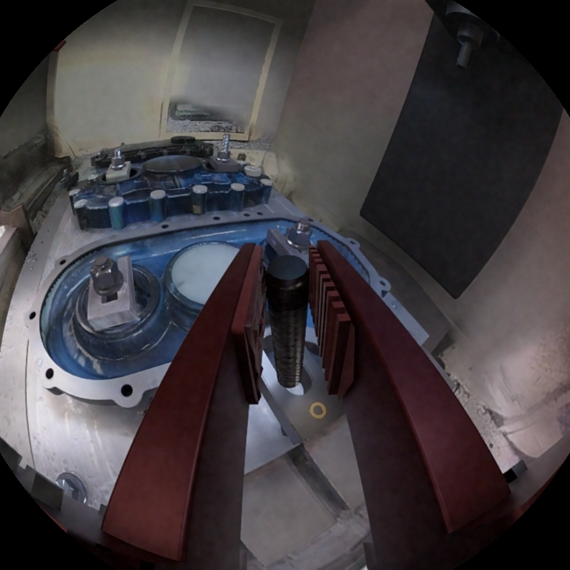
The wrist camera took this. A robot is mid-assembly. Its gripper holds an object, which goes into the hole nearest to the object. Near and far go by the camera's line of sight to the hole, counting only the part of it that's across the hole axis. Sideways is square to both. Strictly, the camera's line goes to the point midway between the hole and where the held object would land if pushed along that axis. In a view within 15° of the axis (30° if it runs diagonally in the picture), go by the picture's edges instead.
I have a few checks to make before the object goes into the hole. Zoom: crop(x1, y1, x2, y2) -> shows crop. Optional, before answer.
crop(220, 270, 400, 450)
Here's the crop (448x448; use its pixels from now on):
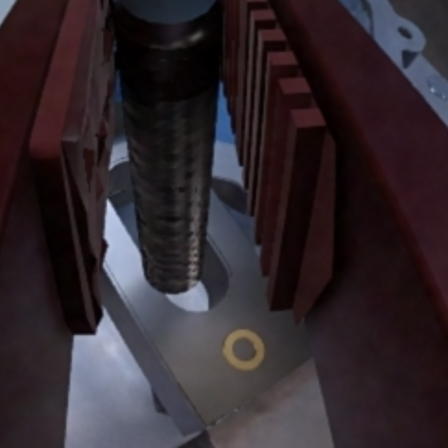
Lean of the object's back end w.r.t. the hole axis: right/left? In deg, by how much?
Left, 13°
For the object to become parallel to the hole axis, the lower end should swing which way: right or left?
Left
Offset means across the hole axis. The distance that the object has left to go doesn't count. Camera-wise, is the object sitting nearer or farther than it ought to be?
nearer
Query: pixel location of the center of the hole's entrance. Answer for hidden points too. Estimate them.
(166, 232)
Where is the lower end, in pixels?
(173, 266)
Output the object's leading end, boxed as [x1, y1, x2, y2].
[143, 240, 203, 294]
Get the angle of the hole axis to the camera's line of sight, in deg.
30°
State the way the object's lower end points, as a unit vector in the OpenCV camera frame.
[0.02, 0.73, 0.69]
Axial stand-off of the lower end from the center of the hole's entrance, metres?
0.0076 m
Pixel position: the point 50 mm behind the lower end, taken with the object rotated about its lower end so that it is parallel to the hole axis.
(244, 155)
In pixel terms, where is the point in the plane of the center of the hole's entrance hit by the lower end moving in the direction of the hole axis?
(165, 278)
